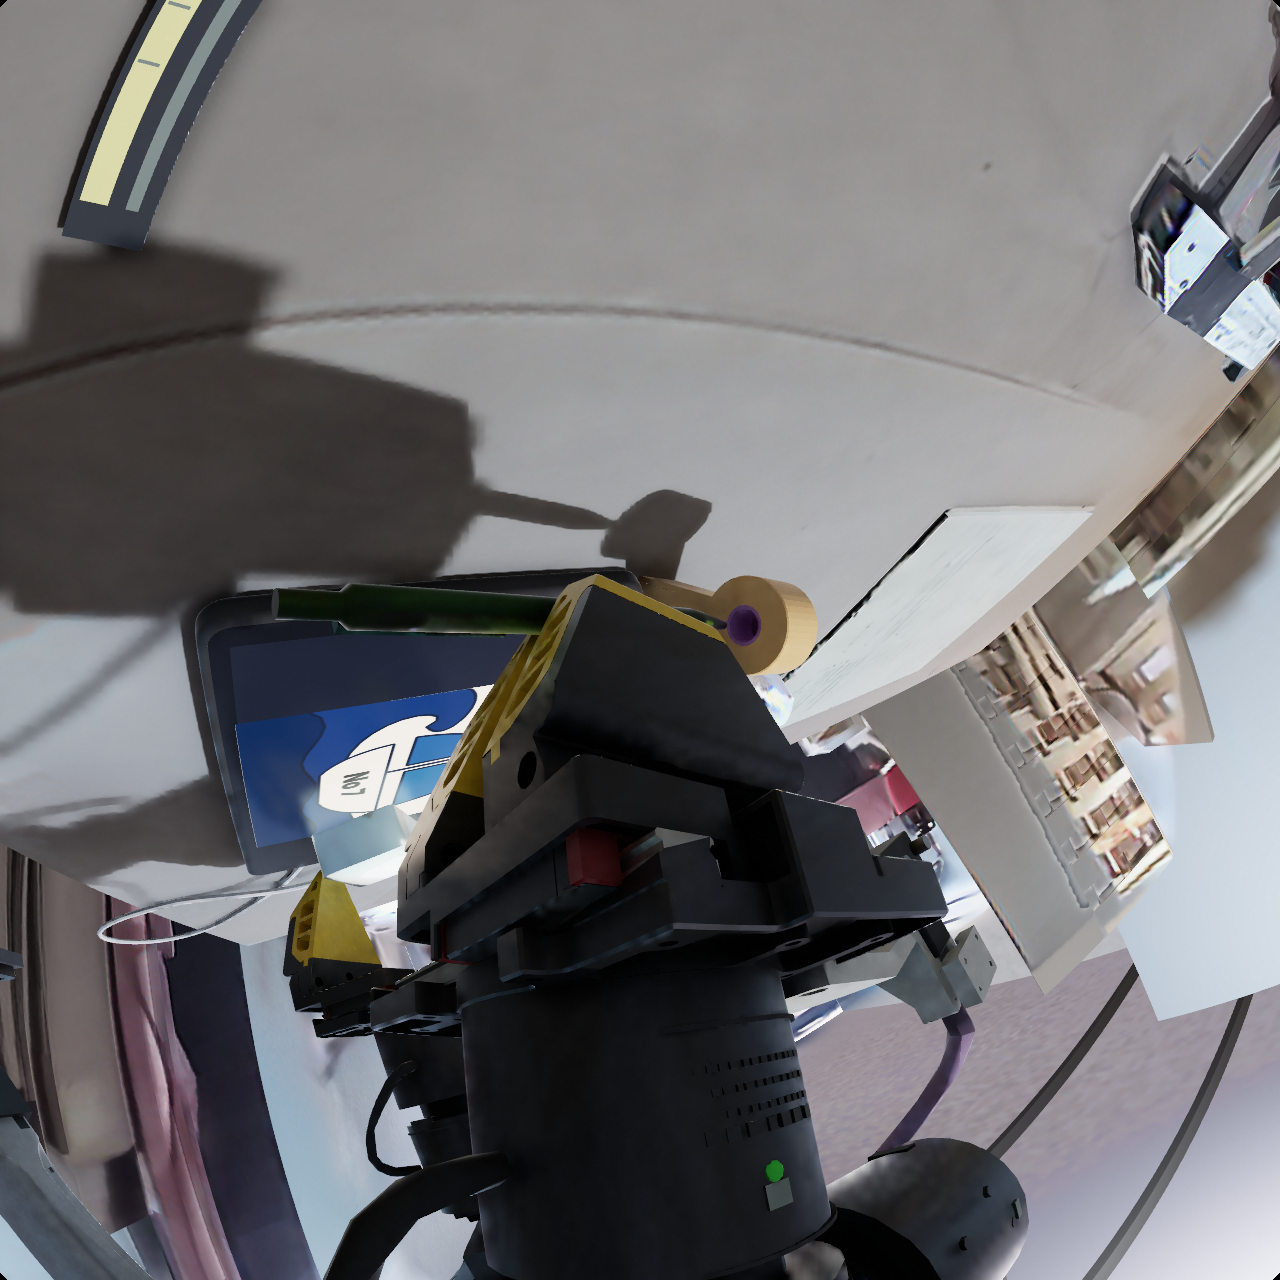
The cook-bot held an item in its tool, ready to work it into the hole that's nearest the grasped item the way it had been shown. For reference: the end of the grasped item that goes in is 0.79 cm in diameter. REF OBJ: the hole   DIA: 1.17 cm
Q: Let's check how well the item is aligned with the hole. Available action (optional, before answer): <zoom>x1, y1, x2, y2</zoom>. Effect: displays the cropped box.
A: <zoom>680, 570, 780, 670</zoom>
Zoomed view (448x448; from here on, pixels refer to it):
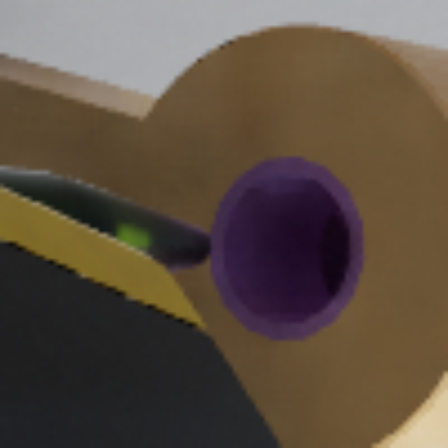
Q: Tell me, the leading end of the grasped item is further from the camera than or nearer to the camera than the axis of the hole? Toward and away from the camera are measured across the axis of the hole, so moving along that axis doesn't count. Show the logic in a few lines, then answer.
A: Leading end at [202, 247], hole at [285, 248]
Gap along the axis ≈ 6.1 mm
Pushed straight in, it lands at [245, 249]
Its miss has a component of 39.6 px further from the camera
Scale that way ≈ 10.71 px/mm
Offset = 39.6 / 10.71 = 3.7 mm
Answer: Further
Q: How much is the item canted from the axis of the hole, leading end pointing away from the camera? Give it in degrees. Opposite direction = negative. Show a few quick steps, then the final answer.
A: If it were straight, the item would be seen about 34° from end-on
It's seen about 34° from end-on
Its tail end leans 34 - 34 = 0°
Answer: 0
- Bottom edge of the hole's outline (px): [281, 324]
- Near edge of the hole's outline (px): [350, 252]
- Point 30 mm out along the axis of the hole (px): [57, 235]
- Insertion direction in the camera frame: [0.66, 0.01, 0.75]
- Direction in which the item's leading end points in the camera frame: [0.67, 0.01, 0.74]
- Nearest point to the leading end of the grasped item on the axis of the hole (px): [243, 246]
